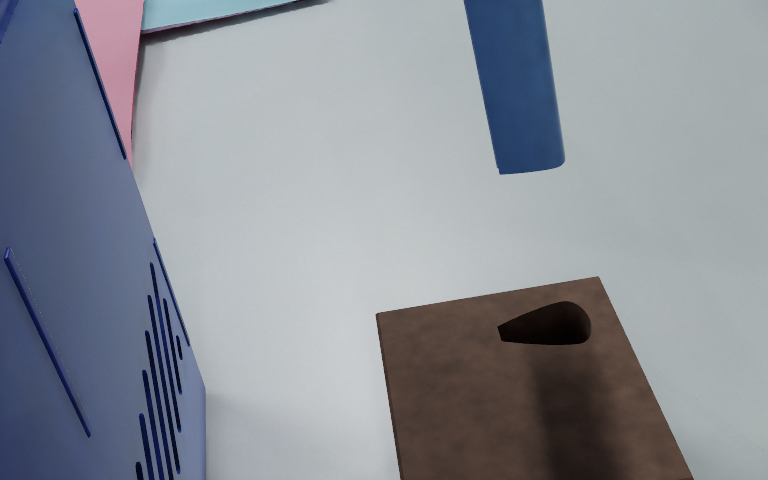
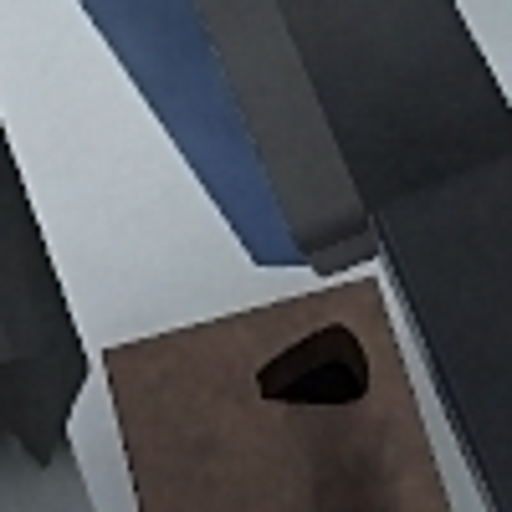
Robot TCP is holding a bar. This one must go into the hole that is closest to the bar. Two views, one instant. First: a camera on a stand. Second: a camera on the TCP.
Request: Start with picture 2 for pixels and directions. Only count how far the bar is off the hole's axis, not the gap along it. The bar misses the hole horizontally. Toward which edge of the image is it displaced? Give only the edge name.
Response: left
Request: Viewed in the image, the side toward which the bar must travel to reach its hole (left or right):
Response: Right
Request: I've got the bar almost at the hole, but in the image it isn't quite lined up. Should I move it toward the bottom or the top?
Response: bottom
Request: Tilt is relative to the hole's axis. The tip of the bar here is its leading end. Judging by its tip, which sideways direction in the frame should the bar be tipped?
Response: Left
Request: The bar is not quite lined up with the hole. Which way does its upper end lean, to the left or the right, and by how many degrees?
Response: To the left, 6.3°
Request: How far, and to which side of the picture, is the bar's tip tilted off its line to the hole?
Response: 6.3° to the right
